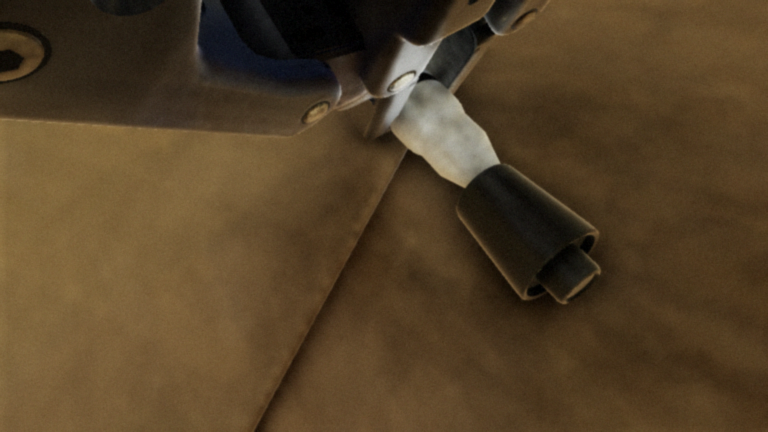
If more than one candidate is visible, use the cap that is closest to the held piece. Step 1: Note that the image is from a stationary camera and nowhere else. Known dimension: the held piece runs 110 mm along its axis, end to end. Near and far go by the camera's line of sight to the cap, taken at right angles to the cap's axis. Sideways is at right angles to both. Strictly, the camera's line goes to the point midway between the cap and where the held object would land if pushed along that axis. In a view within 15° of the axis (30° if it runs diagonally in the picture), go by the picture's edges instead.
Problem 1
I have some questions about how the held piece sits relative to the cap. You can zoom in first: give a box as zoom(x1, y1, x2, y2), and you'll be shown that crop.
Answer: zoom(330, 50, 550, 270)
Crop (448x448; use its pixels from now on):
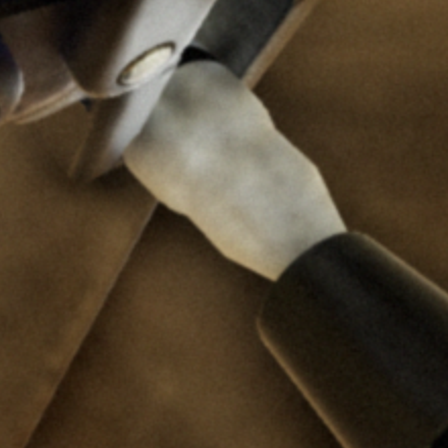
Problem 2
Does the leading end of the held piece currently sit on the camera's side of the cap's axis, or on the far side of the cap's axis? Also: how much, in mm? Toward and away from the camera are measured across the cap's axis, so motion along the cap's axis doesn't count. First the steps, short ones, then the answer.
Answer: Leading end at [324, 266], cap at [315, 289]
Gap along the axis ≈ 3.2 mm
Pushed straight in, it lands at [343, 284]
Its miss has a component of 16.3 px away from the camera
Scale that way ≈ 4.11 px/mm
Offset = 16.3 / 4.11 = 4.0 mm
Answer: 4.0 mm to the far side
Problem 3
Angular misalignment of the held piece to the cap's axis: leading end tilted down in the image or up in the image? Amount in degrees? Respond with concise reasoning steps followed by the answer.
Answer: Leading end at [324, 266]
30 mm back along its center line: [173, 115]
If it were straight, that would be at [170, 119]
The difference has a component of 4.7 px up in the image
At about 8.07 px/mm, that's 4.7 / 8.07 = 0.6 mm
Its tail end leans asin(0.6 / 30) = 1° that way, so its leading end points down in the image
Answer: 1 degree down
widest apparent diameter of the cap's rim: 140 px
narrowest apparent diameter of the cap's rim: 62 px
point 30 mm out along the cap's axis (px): [157, 134]
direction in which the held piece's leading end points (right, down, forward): [0.52, 0.67, -0.53]
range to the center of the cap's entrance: 10.5 cm
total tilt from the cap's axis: 1 degree
